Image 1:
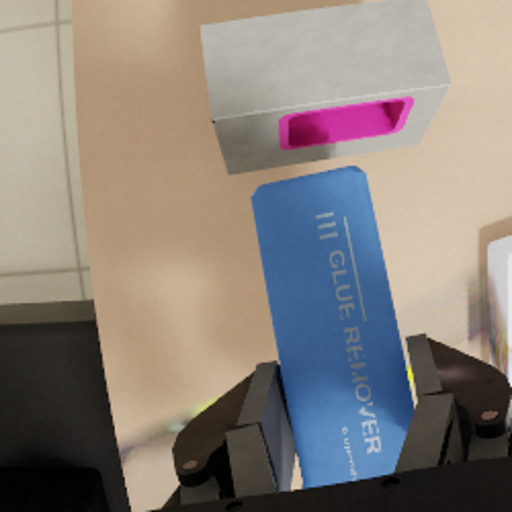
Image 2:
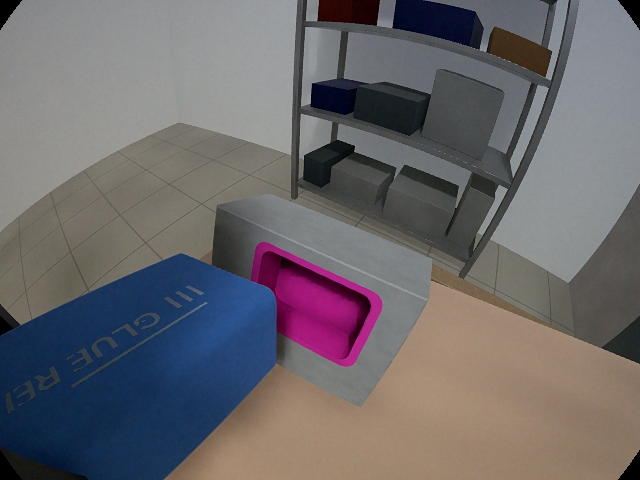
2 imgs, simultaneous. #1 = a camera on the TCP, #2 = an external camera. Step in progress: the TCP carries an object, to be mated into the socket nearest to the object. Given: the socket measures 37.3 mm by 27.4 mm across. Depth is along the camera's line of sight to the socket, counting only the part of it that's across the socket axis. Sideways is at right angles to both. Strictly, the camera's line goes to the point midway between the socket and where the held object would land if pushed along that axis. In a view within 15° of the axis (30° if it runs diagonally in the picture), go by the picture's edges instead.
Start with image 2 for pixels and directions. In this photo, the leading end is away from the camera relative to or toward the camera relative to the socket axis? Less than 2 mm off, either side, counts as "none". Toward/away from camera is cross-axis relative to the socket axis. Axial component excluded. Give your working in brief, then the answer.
Image 2: leading end at (228, 305), socket at (304, 308)
Image 1: leading end at (310, 184), socket at (344, 124)
Let g be the gap along the axis, d the offset away from image 2's camera, and s the offset downward in image 2
s ≈ -14.7 mm
In image 2 it looks 14.3 mm out along the axis: 0.66 g + 0.74 d + 0.1 s = 14.3
In image 1 it looks 15.8 mm out along the axis: 0.93 g + 0.28 d + 0.22 s = 15.8
Solving: g = 19.2 mm, d = 4.2 mm
So: away
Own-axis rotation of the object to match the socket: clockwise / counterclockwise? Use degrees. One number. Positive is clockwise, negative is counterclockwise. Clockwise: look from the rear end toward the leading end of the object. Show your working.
Across its leading end, its midline runs from (225, 267) to (232, 336)
Matched to the socket, that would run from (231, 270) to (227, 333)
So it's rolled about 10° counterclockwise
So: 10
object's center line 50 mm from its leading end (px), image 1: (341, 344)
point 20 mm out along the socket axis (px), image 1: (356, 182)
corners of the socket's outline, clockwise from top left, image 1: (288, 116), (406, 99), (393, 131), (288, 148)
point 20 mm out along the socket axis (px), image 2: (269, 343)
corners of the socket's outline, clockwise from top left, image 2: (263, 247), (374, 299), (344, 362), (252, 312)
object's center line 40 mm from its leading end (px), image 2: (103, 389)
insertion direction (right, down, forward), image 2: [0.41, -0.26, 0.87]
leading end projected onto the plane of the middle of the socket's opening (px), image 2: (268, 278)
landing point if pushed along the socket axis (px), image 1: (299, 127)
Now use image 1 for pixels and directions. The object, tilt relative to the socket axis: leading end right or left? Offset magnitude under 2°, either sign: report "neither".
neither
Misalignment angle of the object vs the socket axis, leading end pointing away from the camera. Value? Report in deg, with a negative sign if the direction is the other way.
-1
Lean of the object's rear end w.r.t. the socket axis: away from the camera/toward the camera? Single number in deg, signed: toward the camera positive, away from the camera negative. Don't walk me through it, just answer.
-1
